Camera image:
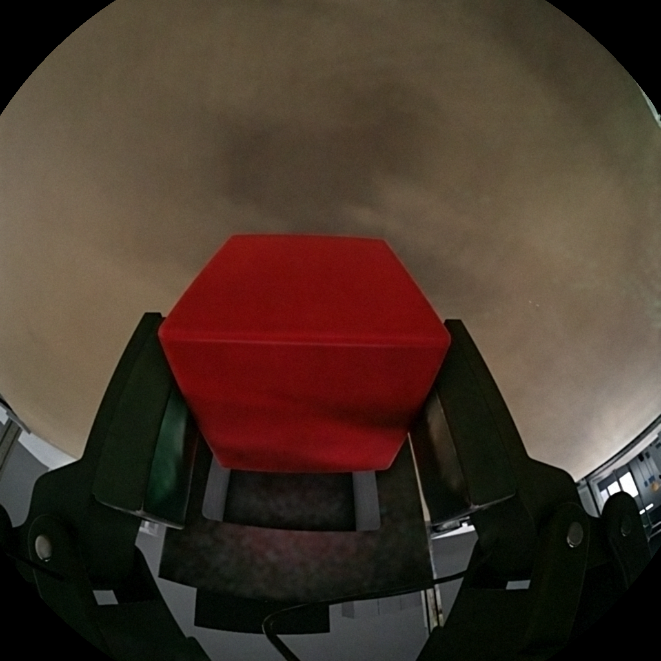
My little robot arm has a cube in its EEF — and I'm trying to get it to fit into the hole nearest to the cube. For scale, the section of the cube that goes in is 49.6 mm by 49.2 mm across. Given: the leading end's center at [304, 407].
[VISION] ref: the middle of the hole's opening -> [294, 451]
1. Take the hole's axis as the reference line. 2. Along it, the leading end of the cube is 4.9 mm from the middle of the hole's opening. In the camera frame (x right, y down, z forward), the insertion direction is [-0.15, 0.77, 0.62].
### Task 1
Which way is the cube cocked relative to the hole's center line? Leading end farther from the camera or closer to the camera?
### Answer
Closer

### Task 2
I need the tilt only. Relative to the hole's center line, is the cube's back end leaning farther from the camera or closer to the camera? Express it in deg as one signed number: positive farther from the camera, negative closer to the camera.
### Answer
2

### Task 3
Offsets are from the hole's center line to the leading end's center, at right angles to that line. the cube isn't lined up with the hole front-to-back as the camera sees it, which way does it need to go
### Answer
forward, toward the camera

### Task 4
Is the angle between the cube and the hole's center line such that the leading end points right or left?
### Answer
Right

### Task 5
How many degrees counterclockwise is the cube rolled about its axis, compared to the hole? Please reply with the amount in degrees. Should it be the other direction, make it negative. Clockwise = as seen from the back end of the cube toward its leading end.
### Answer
2

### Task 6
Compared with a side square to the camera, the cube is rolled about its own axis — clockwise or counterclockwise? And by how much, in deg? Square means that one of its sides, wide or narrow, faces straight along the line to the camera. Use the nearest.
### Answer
Clockwise, 1 degree
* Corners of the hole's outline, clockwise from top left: [232, 381], [365, 394], [381, 529], [200, 517]
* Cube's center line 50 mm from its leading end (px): [305, 264]
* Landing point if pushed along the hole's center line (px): [303, 415]
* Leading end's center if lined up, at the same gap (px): [295, 444]
